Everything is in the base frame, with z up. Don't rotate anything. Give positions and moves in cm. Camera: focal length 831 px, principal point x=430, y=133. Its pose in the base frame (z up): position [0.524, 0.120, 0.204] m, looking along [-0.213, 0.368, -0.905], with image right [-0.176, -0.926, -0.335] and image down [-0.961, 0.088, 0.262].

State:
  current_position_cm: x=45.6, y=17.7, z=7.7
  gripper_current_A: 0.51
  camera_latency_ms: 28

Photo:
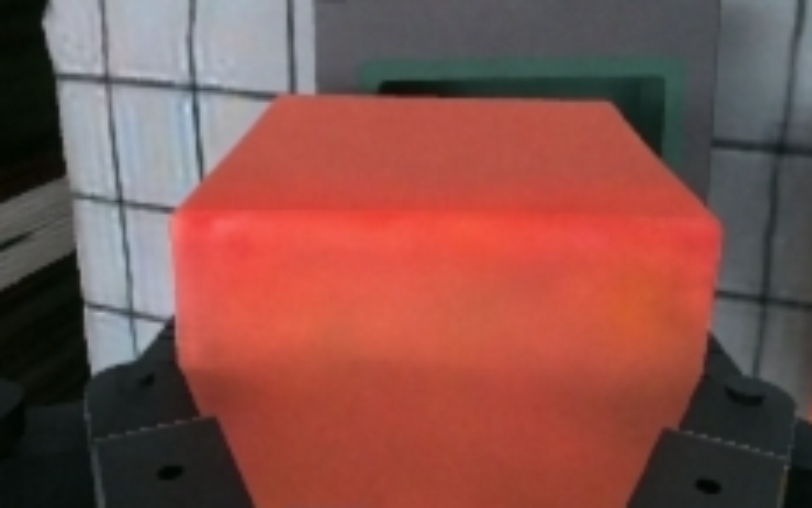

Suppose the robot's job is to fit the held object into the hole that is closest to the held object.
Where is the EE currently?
x=45.6, y=17.7, z=7.7
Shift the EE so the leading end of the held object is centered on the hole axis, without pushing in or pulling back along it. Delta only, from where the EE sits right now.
x=-0.5, y=-2.1, z=-1.1
